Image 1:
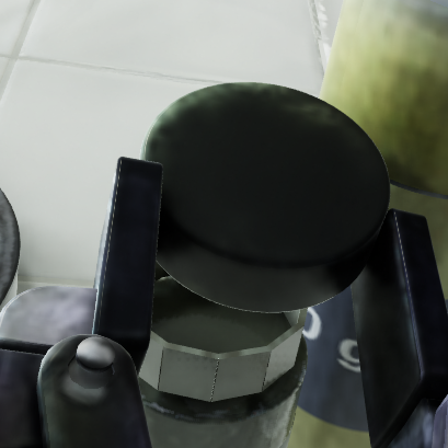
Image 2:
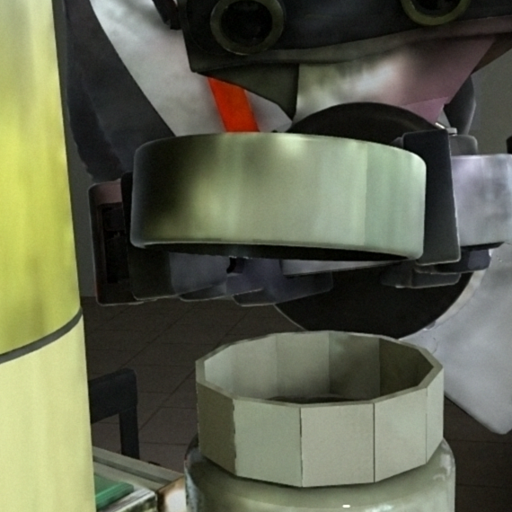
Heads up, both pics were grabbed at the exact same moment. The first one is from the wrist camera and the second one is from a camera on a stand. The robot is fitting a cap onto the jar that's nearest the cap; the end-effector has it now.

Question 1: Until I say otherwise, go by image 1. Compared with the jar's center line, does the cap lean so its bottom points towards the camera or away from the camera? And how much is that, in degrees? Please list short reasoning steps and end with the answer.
Bottom at [258, 216]
10 mm back along its center line: [265, 181]
If it were straight, that would be at [266, 172]
The difference has a component of 7.4 px towards the camera
At about 3.03 px/mm, that's 7.4 / 3.03 = 2.4 mm
Its upper end leans asin(2.4 / 10) = 14° that way, so its bottom points away from the camera
Answer: Away, 14°

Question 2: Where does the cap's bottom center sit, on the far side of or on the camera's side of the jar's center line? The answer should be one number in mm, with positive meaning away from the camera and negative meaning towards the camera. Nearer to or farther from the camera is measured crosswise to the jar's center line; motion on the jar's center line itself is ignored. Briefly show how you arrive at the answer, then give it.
Image 1: bottom at [258, 216], jar at [215, 288]
Image 2: bottom at [275, 253], jar at [315, 363]
Let g be the gap along the axis, d the offset away from image 1's camera, and s the offset to the right in image 1
s ≈ 5.5 mm
In image 1 it looks 14.3 mm out along the axis: 0.76 g + 0.65 d - 0.01 s = 14.3
In image 2 it looks 16.8 mm out along the axis: 0.95 g - 0.29 d + 0.09 s = 16.8
Solving: g = 17.6 mm, d = 1.5 mm
Answer: +1.5
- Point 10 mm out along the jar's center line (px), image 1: [222, 248]
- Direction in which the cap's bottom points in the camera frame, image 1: [-0.23, 0.63, 0.74]
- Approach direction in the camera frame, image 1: [-0.23, 0.80, 0.56]
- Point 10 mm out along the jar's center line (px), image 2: [314, 301]
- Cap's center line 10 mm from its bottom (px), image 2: [278, 187]
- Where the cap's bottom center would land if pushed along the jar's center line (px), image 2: [278, 364]
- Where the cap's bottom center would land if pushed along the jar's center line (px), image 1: [244, 287]
